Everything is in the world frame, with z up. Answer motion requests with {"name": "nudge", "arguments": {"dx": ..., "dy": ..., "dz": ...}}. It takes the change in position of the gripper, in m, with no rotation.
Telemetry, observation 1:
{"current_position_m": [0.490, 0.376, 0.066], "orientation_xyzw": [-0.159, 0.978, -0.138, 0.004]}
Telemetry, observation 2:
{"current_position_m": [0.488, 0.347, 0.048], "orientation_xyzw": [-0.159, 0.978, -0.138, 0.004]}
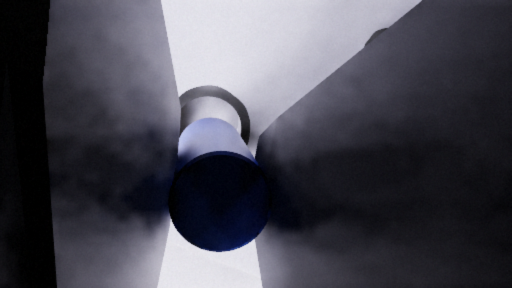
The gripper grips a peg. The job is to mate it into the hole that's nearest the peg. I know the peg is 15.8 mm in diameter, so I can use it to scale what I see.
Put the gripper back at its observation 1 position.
{"name": "nudge", "arguments": {"dx": 0.002, "dy": 0.029, "dz": 0.018}}
